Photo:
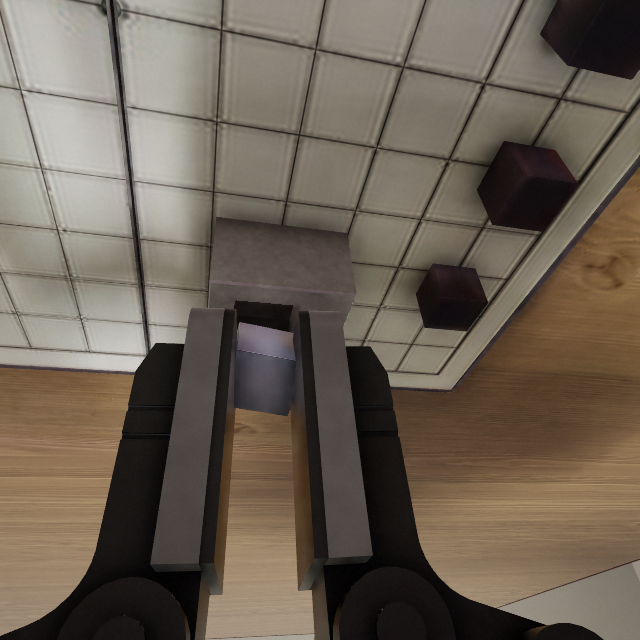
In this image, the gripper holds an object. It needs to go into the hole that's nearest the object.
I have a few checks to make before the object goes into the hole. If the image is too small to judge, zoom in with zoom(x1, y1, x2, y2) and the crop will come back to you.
zoom(150, 250, 360, 460)
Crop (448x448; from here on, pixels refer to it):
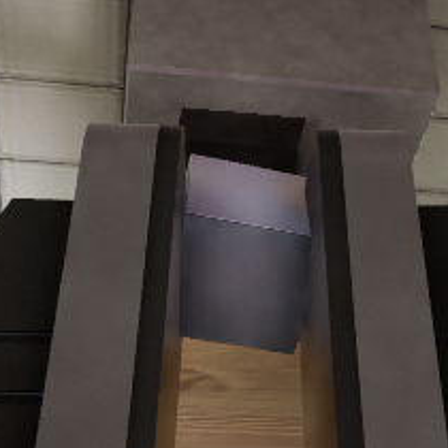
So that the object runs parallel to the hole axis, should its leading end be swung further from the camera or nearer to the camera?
Nearer
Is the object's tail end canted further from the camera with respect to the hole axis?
No
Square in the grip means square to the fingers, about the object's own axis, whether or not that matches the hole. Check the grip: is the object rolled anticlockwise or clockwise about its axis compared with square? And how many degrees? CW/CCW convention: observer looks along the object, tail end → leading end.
Clockwise, 11°
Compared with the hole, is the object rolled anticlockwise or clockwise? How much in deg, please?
Clockwise, 6°
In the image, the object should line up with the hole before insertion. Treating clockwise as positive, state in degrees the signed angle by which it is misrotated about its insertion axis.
+6°
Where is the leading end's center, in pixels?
(241, 221)
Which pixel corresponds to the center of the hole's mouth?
(244, 156)
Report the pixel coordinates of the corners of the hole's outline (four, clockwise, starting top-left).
(181, 107), (321, 119), (299, 200), (171, 190)
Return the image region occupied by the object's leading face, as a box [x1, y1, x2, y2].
[164, 152, 319, 286]
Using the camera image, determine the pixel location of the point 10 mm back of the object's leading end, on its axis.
(241, 282)
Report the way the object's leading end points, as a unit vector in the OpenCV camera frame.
[-0.11, -0.41, 0.90]
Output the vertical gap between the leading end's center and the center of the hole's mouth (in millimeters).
7.3 mm
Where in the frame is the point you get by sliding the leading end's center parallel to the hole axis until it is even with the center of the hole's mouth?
(241, 156)
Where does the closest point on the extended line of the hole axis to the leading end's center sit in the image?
(243, 222)
